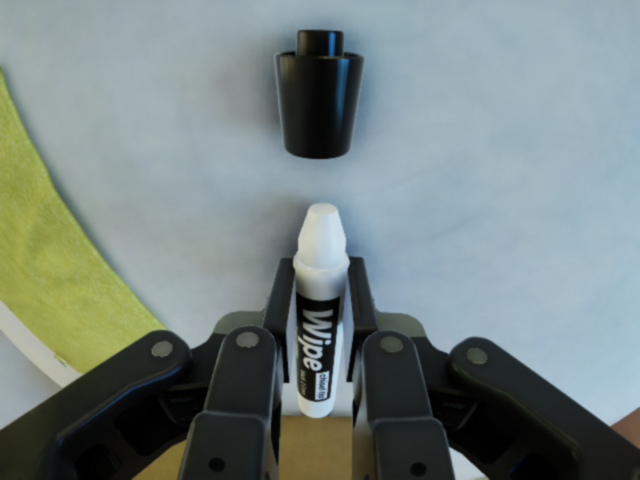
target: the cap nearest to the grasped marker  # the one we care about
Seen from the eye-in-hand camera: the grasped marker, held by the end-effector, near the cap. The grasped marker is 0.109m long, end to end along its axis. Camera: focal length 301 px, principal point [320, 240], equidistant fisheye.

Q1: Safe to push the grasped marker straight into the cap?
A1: Not yet. Tilt the grasped marker's back end 10 degrees farther from the camera, pivoting on its leading end. Shift the grasped marker 2.1 mm left and 3.1 mm closer to the camera. Then guide it straight in.
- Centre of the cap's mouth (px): [317, 145]
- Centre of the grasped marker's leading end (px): [323, 208]
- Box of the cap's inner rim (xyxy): [287, 135, 347, 158]
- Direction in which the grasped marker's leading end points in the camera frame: [0.03, -0.87, -0.50]
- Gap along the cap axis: 20.5 mm
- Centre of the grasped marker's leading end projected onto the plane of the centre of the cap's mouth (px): [325, 141]
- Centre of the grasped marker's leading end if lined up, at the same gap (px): [315, 214]
